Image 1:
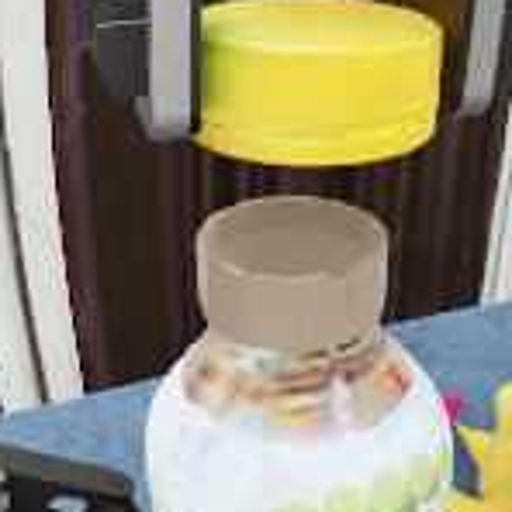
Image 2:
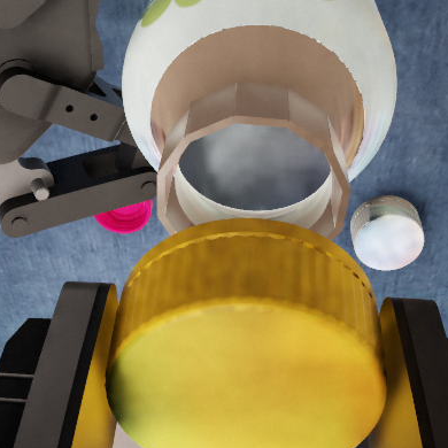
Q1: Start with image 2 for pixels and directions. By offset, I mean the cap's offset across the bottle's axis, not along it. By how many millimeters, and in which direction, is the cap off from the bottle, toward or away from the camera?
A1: 6.4 mm away from the camera
